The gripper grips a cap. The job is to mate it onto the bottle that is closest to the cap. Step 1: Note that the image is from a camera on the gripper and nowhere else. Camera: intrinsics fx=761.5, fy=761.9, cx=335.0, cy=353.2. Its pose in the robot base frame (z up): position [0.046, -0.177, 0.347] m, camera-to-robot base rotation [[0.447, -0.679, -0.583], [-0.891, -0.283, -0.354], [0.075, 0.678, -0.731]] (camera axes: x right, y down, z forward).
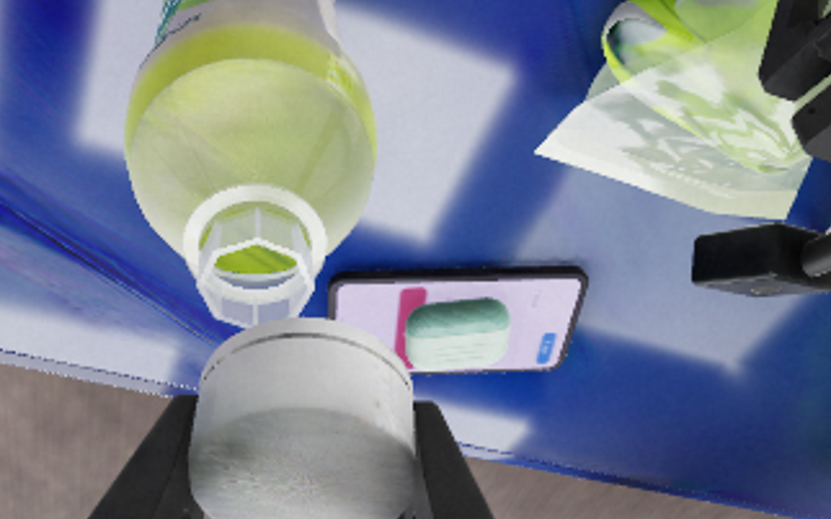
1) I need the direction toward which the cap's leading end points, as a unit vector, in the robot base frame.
[0.04, -0.07, -1.00]

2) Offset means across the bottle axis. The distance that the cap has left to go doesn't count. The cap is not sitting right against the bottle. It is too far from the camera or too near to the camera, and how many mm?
Too near to the camera, by 19 mm.

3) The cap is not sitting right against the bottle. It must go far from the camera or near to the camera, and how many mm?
Far from the camera, by 19 mm.

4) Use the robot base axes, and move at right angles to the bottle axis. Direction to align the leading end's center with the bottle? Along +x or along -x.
-x

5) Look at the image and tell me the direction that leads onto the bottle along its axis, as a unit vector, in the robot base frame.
[0.00, 0.00, -1.00]

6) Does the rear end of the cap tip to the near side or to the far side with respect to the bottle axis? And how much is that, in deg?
0°

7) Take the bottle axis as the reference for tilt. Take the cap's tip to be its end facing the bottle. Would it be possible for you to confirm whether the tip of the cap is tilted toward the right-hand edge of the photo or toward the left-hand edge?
It is tilted toward the right-hand edge.

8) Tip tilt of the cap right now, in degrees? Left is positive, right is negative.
-5°

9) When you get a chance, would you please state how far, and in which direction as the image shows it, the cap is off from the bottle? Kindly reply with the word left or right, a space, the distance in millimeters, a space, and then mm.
right 8 mm

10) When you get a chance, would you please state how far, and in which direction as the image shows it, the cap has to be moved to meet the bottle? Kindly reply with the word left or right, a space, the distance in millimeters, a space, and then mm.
left 8 mm

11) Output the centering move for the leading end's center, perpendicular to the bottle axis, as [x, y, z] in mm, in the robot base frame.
[-20.5, -0.5, 0.0]
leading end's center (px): (306, 398)
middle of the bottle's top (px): (255, 286)
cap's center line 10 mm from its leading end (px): (304, 451)
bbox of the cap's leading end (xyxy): [200, 317, 412, 465]
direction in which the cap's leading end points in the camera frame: [0.00, -0.68, 0.73]
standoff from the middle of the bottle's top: 5.1 cm
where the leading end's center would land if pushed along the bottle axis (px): (293, 209)
